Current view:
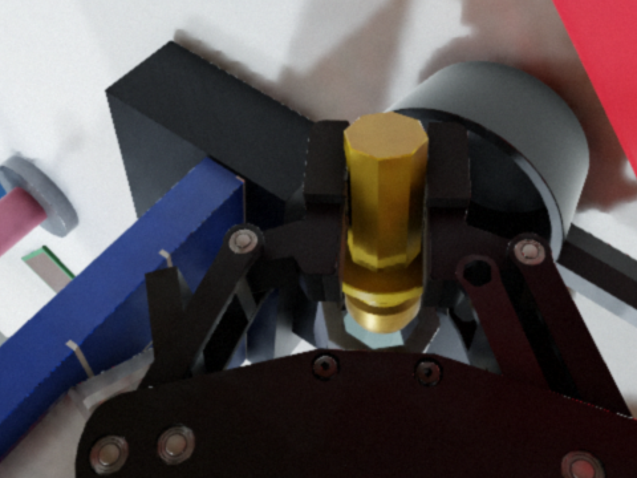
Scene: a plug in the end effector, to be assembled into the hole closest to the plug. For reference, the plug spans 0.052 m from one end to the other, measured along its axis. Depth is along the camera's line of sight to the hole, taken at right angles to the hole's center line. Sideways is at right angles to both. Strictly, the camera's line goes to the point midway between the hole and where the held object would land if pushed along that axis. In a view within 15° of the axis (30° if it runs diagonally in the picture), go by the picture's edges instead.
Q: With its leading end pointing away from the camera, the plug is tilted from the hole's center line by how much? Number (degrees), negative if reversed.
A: -9
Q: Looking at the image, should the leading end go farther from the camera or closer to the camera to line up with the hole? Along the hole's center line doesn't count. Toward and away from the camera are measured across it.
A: Farther
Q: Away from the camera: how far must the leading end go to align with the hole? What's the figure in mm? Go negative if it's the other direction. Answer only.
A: 2.0
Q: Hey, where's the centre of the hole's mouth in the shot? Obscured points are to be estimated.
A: (380, 310)
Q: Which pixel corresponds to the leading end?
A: (382, 310)
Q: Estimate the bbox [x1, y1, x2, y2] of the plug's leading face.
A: [350, 286, 415, 336]
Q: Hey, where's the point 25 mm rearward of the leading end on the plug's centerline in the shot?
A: (383, 236)
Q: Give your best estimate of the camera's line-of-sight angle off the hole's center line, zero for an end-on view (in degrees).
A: 29
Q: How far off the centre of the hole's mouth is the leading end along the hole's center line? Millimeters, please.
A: 3.6 mm
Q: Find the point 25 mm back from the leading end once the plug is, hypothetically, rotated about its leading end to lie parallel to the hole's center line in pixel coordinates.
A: (402, 257)
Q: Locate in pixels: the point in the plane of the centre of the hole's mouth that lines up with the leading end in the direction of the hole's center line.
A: (380, 317)
